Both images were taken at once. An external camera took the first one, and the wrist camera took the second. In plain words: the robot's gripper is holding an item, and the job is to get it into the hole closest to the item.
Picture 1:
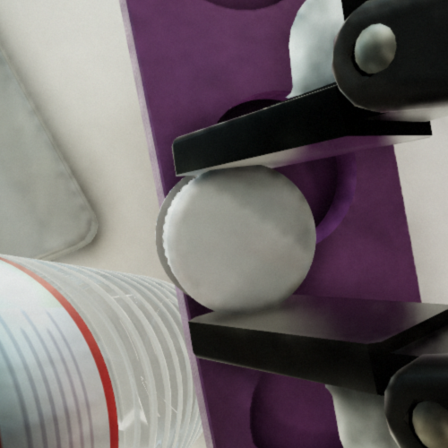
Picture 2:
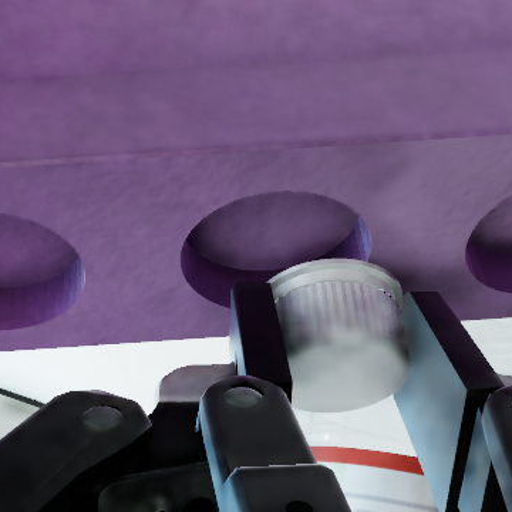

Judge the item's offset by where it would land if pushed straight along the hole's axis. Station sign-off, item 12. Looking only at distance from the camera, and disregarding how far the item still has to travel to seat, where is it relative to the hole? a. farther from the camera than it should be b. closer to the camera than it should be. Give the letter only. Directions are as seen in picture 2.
a
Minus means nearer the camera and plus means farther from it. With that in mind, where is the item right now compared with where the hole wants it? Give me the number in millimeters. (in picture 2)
+15.0 mm
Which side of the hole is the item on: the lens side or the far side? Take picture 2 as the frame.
the far side
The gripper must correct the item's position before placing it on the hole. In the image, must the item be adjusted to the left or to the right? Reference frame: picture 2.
To the left
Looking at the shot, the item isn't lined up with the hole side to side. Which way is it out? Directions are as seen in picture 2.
Right
